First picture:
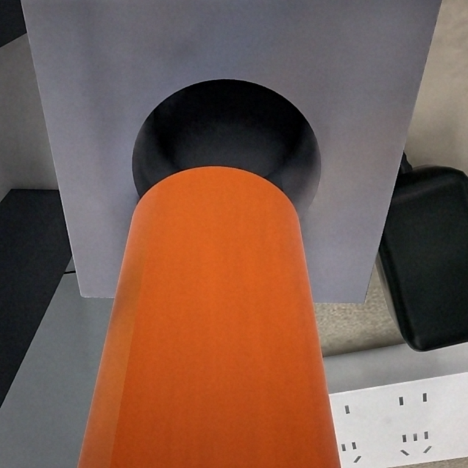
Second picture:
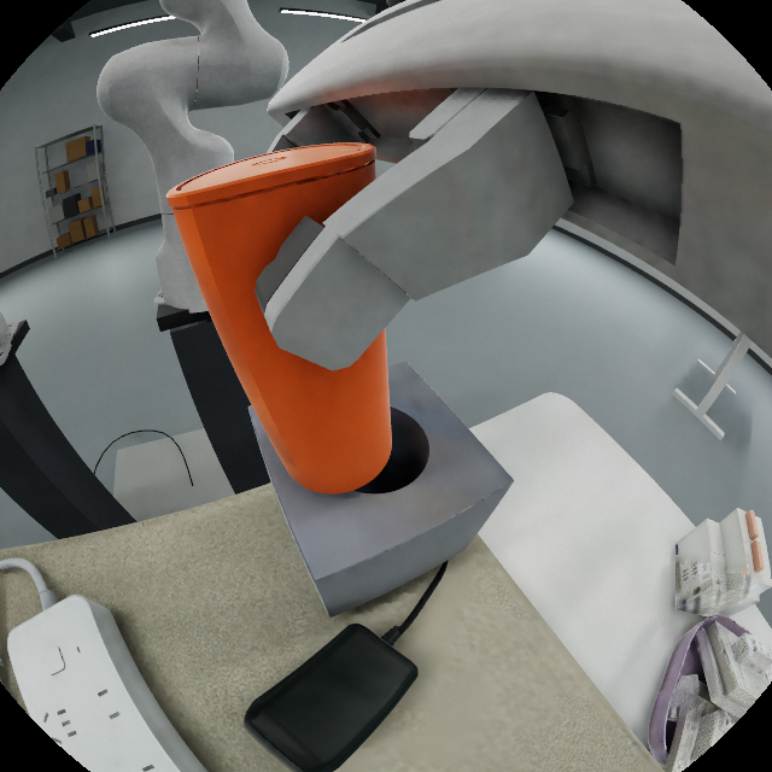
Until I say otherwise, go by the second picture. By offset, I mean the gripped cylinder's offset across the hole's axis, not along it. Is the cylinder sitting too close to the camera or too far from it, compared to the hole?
Too close
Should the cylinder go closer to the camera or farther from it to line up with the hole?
Farther
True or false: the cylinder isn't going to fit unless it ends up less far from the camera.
False
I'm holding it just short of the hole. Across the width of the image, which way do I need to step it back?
To the right.
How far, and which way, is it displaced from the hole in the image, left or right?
15.0 mm left
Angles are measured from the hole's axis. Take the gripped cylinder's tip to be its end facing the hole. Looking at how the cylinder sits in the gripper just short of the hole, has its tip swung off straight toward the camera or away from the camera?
Its tip has swung 5° away from the camera.
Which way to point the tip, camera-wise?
Toward the camera.
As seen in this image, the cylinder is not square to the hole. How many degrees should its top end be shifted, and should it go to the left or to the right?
8 degrees, to the right
